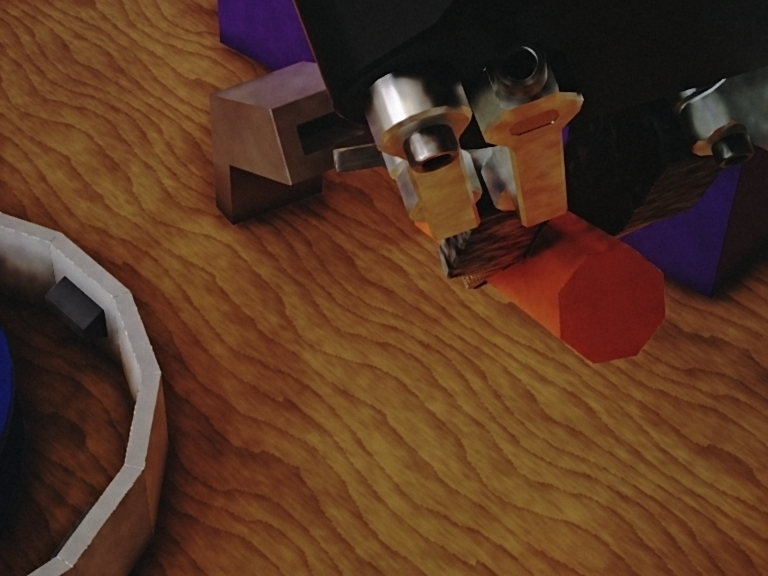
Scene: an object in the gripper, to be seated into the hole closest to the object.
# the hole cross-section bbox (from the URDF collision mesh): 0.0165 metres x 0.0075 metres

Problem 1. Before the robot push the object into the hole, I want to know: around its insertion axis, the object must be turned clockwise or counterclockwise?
Counterclockwise

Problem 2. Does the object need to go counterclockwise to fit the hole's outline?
Yes

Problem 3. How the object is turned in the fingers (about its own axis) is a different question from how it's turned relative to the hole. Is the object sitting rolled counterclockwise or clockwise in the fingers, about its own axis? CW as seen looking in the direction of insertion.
Clockwise

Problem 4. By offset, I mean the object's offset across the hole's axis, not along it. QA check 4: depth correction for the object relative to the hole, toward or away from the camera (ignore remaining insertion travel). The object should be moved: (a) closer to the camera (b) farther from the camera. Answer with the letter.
b

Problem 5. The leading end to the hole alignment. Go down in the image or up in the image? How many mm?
4 mm up

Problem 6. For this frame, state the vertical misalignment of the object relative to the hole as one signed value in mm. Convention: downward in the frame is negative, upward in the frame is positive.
-4 mm

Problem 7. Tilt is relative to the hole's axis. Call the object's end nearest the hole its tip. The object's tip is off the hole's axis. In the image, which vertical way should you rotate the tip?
Down

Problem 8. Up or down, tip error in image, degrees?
Up 6°

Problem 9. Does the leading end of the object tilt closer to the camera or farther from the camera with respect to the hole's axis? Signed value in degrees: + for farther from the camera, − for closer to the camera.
11
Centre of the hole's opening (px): x=331, y=129
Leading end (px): x=363, y=155
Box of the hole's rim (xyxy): [296, 103, 364, 155]
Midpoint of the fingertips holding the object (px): x=508, y=261
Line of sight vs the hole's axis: 27 degrees
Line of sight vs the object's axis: 18 degrees
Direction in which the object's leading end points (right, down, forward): [-0.27, -0.26, 0.93]
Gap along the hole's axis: 25 mm
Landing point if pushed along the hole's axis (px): x=314, y=142
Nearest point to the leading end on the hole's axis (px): x=381, y=141
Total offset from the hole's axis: 5 mm
